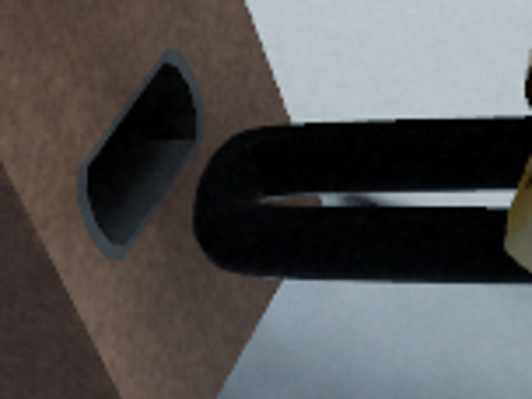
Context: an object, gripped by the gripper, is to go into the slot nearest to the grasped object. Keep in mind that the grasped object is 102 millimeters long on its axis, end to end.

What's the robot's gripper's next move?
Tilt the object's tail end 16° toward the viewer, pivoting on its leading end. Move the object 5.0 mm toward the top of the picture and 3.8 mm toward the viewer. Then guide it straight in.
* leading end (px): [197, 200]
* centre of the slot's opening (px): [144, 152]
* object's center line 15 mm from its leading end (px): [336, 200]
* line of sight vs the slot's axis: 56°
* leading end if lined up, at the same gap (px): [178, 152]
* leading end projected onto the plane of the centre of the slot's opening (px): [164, 200]
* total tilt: 16°
